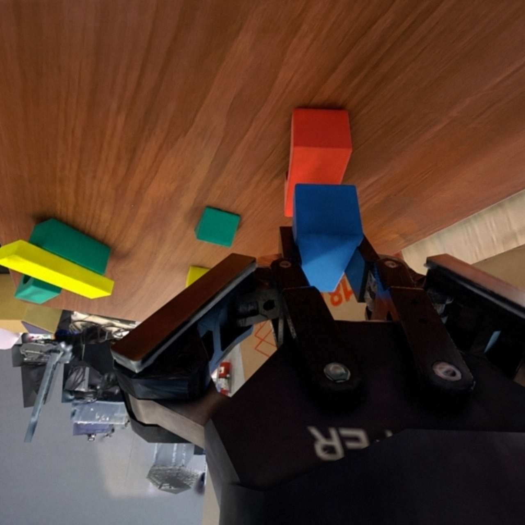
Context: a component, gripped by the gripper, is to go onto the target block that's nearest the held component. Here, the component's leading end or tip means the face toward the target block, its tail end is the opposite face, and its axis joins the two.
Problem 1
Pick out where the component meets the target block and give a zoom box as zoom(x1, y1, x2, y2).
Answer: zoom(230, 110, 410, 290)
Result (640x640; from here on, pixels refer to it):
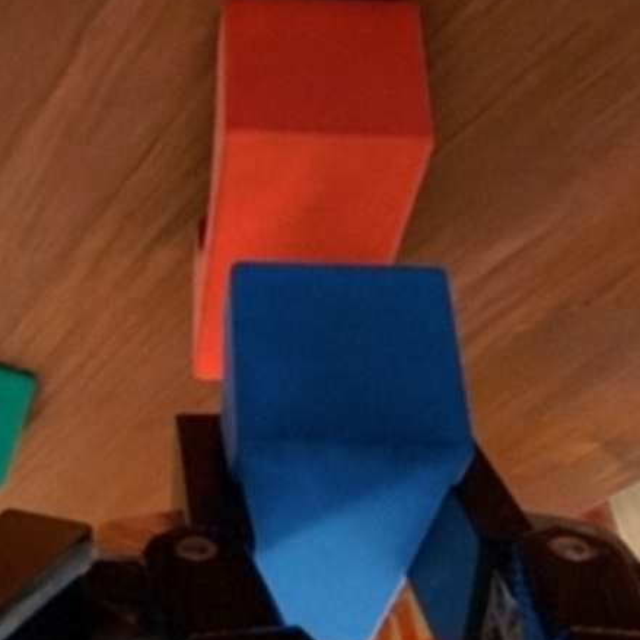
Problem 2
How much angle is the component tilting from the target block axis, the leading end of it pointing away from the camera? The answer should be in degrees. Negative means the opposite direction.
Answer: 1
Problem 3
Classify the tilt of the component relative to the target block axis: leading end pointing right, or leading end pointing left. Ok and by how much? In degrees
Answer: left, 1°
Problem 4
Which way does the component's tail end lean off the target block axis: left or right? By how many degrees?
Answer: right, 1°
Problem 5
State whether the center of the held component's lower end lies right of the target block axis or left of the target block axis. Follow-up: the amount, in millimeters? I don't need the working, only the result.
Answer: 0 mm
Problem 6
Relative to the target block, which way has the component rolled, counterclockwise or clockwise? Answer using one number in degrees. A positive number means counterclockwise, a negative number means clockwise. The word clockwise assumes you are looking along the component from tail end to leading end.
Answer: 0
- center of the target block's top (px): (297, 278)
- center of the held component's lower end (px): (301, 393)
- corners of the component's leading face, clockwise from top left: (230, 256), (449, 262), (354, 495), (192, 491)
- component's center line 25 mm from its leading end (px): (312, 537)
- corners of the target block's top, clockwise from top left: (224, 133), (438, 141), (352, 387), (191, 381)
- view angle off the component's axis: 55°
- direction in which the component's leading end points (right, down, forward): [0.01, -0.88, 0.47]
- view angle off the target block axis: 51°
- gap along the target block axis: 22 mm
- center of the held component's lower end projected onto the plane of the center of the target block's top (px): (296, 277)
